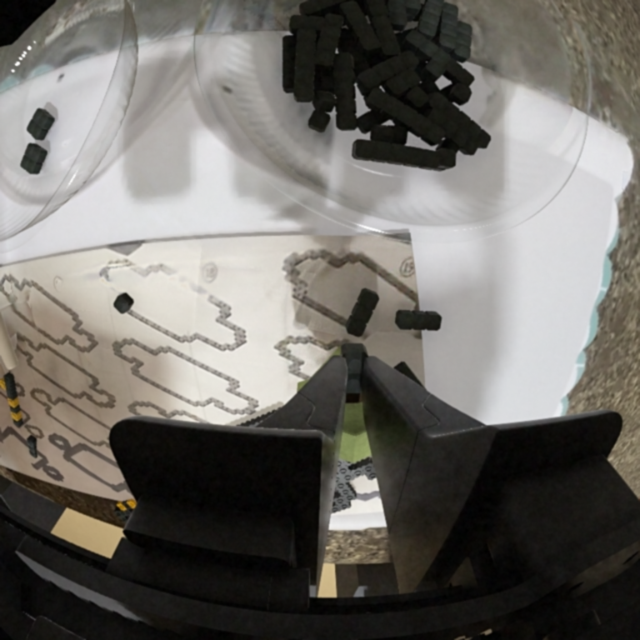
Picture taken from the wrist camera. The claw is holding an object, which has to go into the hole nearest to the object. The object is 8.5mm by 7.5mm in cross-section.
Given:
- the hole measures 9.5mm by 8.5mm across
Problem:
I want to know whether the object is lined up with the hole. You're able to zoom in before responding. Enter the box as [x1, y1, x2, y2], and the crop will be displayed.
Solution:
[290, 330, 420, 460]
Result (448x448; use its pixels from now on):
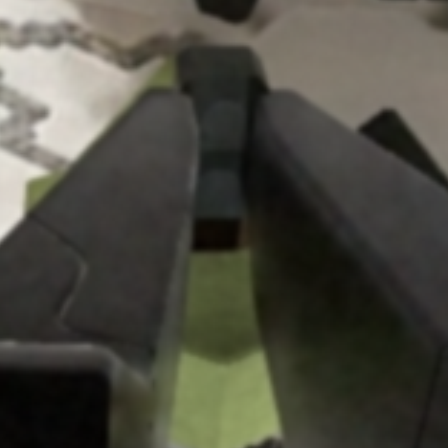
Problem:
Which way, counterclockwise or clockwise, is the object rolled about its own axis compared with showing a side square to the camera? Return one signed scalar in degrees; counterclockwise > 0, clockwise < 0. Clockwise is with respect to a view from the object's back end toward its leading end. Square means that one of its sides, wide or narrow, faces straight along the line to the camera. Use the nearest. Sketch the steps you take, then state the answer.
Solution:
Across its leading end, its midline runs from (170, 201) to (253, 201)
Square to the camera, that would run from (170, 198) to (253, 205)
So it's rolled about 8° counterclockwise
Answer: 8
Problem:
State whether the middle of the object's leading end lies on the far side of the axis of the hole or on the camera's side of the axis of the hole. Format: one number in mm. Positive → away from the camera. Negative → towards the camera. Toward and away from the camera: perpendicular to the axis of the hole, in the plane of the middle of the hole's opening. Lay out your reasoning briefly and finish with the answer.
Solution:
Leading end at (211, 202), hole at (203, 229)
Gap along the axis ≈ 8.0 mm
Pushed straight in, it lands at (208, 267)
Its miss has a component of 37.4 px towards the camera
Scale that way ≈ 5.07 px/mm
Offset = 37.4 / 5.07 = 7.4 mm
Answer: -7.4
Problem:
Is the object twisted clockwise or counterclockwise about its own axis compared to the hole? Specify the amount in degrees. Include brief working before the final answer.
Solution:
Across its leading end, its midline runs from (170, 201) to (253, 201)
Matched to the hole, that would run from (170, 201) to (253, 201)
So it's rolled about 0°
Answer: 0 degrees
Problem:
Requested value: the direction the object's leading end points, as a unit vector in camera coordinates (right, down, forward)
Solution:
[-0.02, 0.93, 0.36]
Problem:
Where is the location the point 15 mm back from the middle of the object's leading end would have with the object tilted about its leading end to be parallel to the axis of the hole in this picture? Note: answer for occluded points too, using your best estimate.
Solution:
(219, 66)
